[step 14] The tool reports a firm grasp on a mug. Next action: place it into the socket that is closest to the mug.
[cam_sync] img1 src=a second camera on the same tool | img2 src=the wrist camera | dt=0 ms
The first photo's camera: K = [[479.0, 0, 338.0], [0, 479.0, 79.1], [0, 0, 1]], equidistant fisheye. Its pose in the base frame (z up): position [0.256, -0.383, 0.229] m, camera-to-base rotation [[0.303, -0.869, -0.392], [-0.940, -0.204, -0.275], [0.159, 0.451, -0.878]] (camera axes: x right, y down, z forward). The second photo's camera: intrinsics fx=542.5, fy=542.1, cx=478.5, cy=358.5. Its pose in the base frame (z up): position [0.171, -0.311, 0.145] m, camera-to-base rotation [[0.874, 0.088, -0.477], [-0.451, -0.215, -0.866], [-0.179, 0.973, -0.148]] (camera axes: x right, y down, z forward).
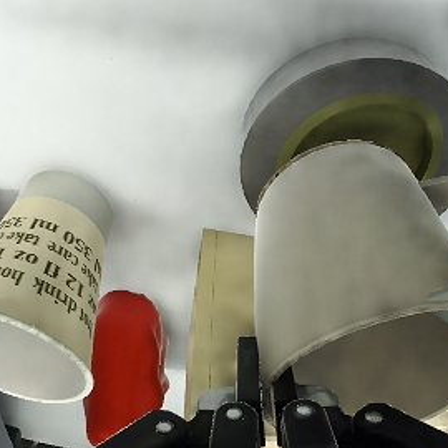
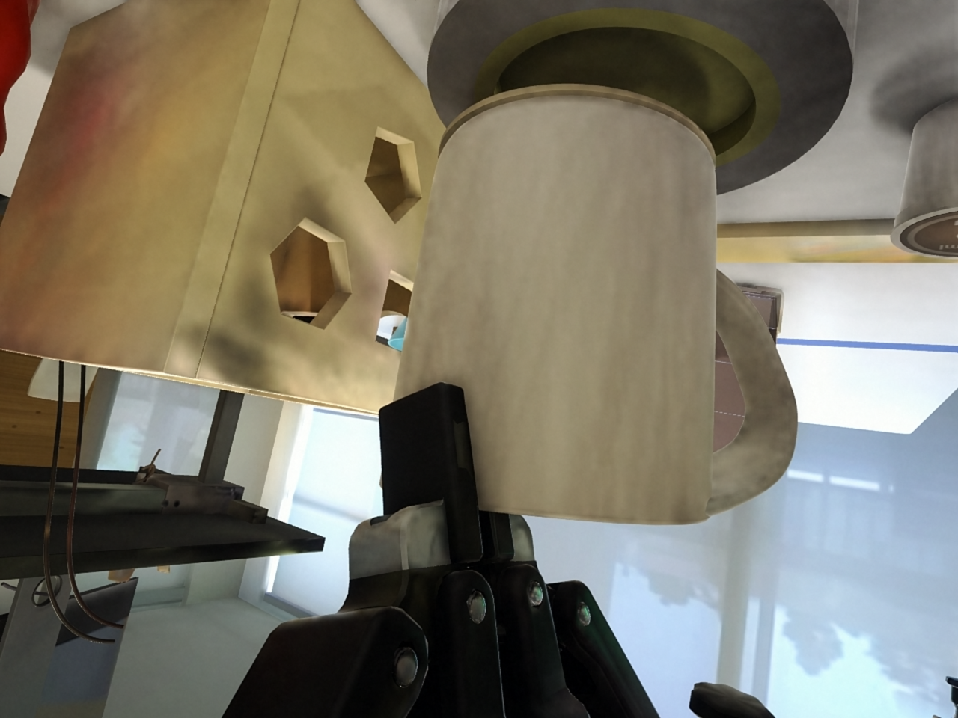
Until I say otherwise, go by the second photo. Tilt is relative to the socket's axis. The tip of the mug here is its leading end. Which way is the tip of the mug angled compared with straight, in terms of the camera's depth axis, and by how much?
Away from the camera, 2°
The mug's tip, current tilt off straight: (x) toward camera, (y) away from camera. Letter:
y
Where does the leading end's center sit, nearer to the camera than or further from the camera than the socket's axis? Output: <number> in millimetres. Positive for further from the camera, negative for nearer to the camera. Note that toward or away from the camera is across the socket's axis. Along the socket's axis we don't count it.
-15.0
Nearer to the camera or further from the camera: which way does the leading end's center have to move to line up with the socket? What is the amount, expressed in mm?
15.0 mm further
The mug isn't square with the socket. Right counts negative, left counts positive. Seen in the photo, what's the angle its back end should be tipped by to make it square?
3°
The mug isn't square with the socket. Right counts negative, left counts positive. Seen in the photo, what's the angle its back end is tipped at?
-3°
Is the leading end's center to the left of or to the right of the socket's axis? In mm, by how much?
12.0 mm left
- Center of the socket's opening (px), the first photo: (363, 170)
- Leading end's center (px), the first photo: (337, 210)
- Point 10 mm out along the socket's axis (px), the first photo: (367, 181)
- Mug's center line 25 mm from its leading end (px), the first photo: (346, 243)
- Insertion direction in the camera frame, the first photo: [-0.16, -0.45, 0.88]
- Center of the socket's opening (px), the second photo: (617, 117)
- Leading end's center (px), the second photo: (571, 169)
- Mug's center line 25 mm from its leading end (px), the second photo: (564, 243)
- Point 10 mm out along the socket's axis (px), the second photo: (613, 144)
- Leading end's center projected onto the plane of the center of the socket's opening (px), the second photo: (585, 86)
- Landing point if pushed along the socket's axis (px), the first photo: (328, 174)
